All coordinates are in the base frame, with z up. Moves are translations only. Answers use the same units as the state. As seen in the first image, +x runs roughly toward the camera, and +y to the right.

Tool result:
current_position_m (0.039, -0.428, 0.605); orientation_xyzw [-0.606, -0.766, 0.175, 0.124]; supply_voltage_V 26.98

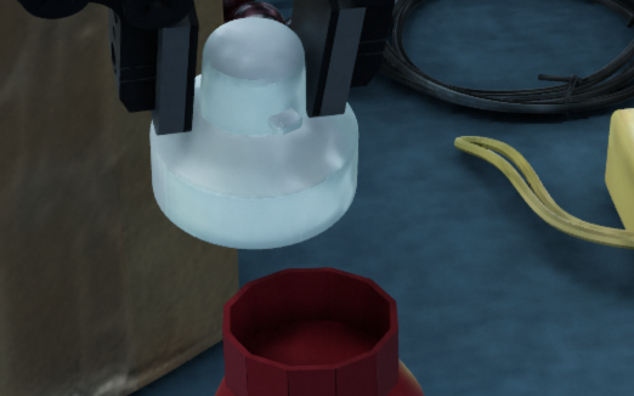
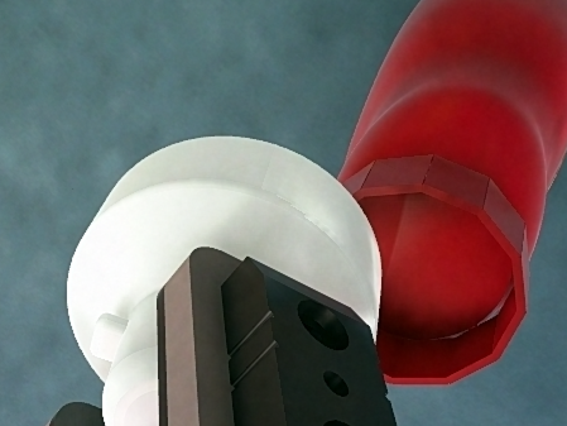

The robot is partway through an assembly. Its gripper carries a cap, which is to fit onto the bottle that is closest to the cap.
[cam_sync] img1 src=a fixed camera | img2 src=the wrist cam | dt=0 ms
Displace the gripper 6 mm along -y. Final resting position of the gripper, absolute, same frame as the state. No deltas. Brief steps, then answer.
Now at (0.039, -0.428, 0.605)
Move by (0.000, -0.006, 0.000)
x: 0.039 + 0.000 = 0.039
y: -0.428 - 0.006 = -0.434
z: 0.605 + 0.000 = 0.605
=> (0.039, -0.434, 0.605)
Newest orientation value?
[-0.606, -0.766, 0.175, 0.124]
